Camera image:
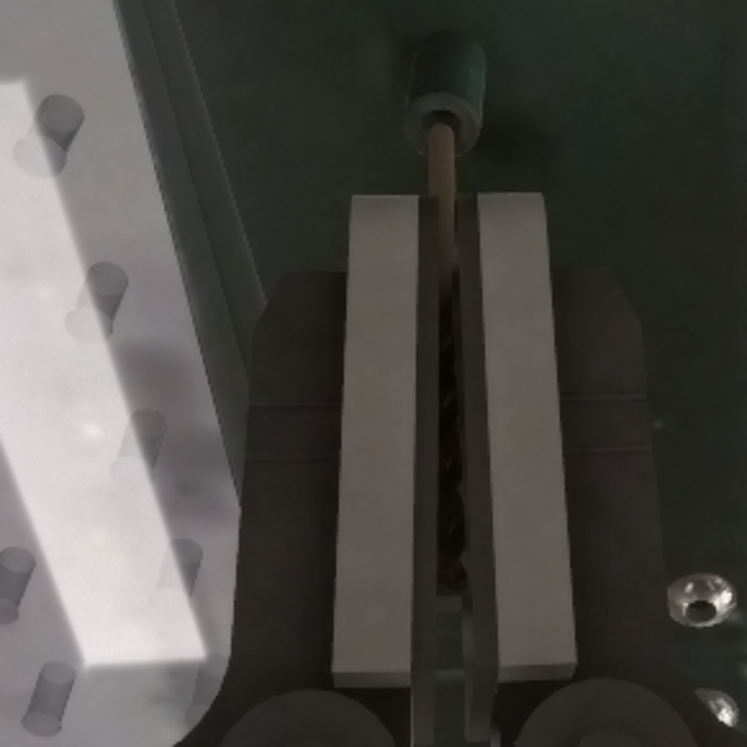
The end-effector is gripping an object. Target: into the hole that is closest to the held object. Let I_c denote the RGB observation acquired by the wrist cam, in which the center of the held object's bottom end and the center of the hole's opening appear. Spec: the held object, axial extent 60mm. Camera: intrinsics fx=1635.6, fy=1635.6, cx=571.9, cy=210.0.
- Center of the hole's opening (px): [440, 128]
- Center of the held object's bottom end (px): [440, 133]
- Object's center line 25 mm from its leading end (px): [444, 284]
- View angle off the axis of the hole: 31 degrees
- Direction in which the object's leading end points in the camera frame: [-0.08, -0.57, 0.82]
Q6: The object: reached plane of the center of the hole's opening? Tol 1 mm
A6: No
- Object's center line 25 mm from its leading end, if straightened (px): [421, 282]
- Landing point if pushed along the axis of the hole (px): [443, 115]
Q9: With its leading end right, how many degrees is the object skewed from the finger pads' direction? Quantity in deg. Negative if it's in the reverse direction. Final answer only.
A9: 0
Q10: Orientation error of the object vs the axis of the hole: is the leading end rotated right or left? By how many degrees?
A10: 5 degrees left
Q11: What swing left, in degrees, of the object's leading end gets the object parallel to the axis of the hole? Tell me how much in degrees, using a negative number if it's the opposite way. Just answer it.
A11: -5
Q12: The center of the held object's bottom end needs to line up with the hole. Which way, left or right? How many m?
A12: 0.0000 m
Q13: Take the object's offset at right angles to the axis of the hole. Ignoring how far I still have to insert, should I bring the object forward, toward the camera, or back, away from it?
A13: I should bring it back.
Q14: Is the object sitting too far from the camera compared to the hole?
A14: No
